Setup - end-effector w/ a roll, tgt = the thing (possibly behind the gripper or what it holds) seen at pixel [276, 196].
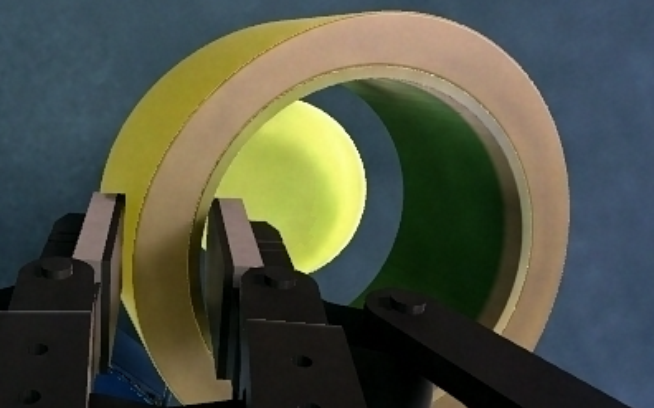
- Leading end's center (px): (281,204)
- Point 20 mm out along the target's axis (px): (279,203)
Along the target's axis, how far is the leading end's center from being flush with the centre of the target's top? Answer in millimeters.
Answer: Can't tell exactly from nearly end-on: probably 10 to 34 mm. A look from the side would settle it.
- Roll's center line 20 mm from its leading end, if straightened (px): (286,212)
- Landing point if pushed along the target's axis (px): (277,197)
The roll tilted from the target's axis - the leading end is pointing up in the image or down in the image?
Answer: Up
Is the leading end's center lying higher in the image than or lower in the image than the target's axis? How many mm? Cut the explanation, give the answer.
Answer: Lower, 0.1 mm
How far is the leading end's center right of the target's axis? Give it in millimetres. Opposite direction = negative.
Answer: 0.4
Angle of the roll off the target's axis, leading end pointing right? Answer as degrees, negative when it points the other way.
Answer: -19
